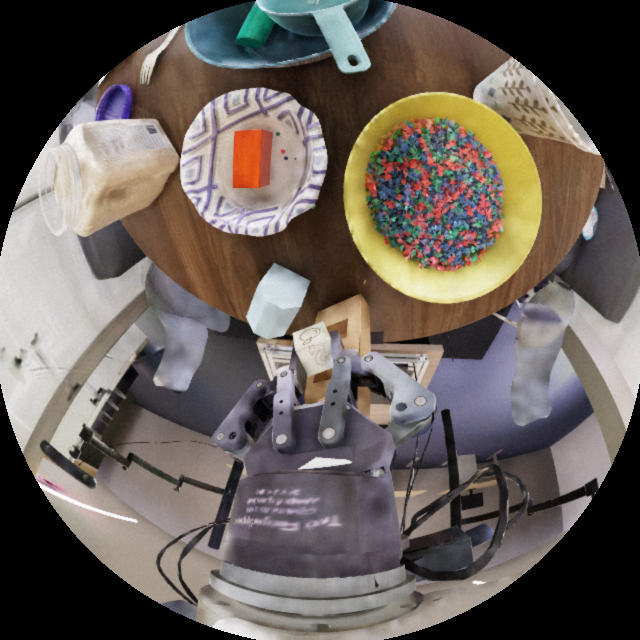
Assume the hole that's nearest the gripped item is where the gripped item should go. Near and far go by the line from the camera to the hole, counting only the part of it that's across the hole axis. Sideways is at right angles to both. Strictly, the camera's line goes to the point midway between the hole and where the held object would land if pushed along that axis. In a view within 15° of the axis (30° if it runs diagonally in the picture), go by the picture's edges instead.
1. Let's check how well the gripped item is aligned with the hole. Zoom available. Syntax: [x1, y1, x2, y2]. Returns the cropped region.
[260, 320, 360, 420]
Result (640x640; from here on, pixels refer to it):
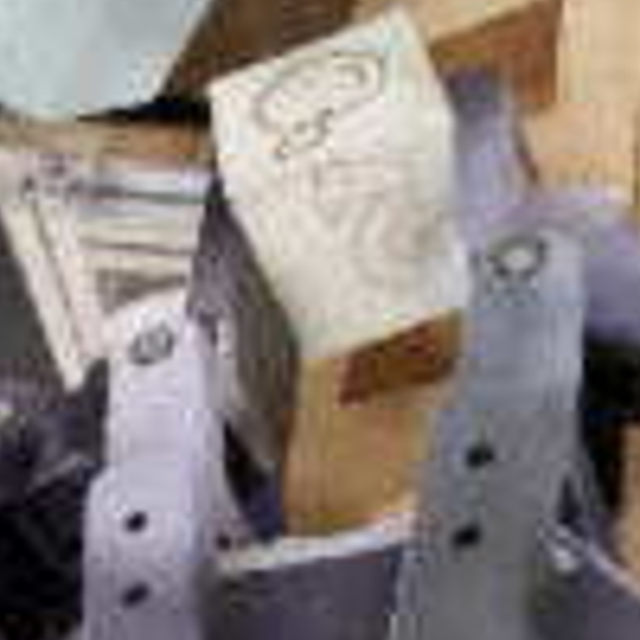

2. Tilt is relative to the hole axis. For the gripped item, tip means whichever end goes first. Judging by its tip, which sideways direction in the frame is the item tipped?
Left

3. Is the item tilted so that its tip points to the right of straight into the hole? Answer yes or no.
no

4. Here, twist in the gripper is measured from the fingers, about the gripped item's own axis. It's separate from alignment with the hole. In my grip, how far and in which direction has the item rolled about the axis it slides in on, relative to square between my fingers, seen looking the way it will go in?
11.3° counterclockwise

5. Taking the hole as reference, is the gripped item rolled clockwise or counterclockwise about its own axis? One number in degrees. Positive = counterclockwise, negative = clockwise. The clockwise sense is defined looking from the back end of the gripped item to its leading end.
22.9

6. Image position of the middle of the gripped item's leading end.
[392, 263]

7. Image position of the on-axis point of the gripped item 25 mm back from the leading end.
[332, 124]

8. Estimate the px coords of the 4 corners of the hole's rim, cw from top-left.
[372, 246], [545, 190], [528, 358], [338, 407]

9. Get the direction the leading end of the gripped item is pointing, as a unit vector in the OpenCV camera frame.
[0.32, 0.83, 0.46]

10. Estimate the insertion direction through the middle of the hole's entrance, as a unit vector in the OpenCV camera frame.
[0.54, 0.70, 0.46]

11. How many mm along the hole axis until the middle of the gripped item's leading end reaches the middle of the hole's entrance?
11.7 mm

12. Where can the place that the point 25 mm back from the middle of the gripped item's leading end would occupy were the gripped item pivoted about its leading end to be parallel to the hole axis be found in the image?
[289, 148]

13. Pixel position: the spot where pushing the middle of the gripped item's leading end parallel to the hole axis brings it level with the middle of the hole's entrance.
[435, 311]
